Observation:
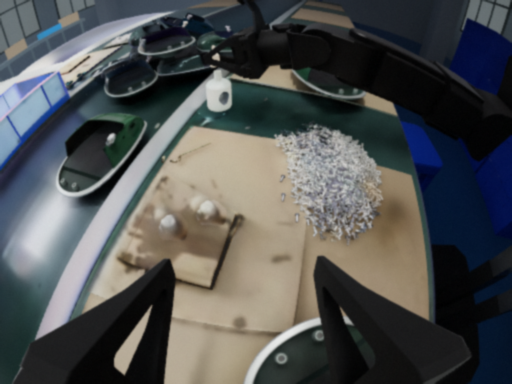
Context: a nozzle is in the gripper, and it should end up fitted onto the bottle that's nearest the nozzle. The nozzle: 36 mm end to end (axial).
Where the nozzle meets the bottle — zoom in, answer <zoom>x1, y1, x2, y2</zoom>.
<zoom>160, 20, 260, 120</zoom>
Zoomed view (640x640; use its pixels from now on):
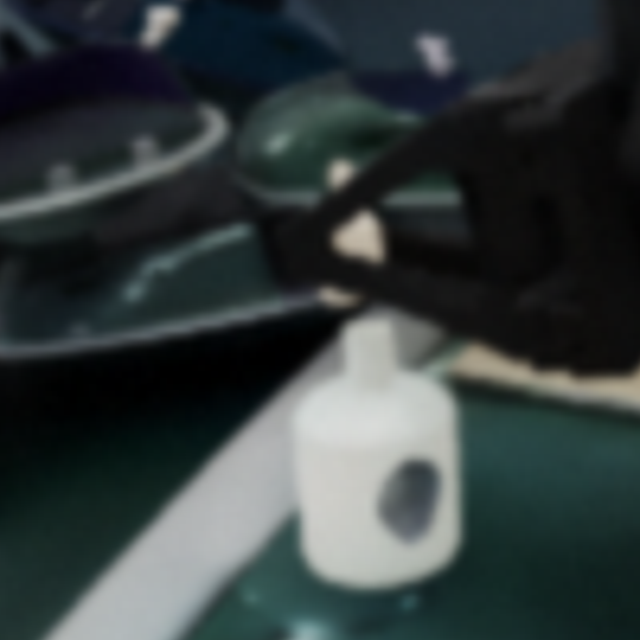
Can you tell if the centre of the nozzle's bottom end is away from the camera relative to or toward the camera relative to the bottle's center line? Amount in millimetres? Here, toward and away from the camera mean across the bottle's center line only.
Hard to tell from this view: probably between 3.0 mm toward and 17.0 mm away. A closer look or another angle would help.
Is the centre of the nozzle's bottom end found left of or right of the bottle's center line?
Left
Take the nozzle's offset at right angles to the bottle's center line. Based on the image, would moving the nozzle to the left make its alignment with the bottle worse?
Yes
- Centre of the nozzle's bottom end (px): [354, 291]
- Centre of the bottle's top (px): [367, 328]
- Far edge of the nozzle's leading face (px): [353, 281]
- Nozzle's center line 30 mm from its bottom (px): [339, 188]
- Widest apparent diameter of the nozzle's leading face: 65 px
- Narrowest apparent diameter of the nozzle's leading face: 21 px
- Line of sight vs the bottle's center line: 68°
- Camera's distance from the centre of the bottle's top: 42.1 cm
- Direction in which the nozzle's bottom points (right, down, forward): [0.04, 0.62, 0.79]
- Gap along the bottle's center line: 11.7 mm
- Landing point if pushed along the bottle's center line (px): [357, 330]
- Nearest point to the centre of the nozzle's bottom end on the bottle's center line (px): [364, 289]
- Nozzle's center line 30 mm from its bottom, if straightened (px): [346, 187]
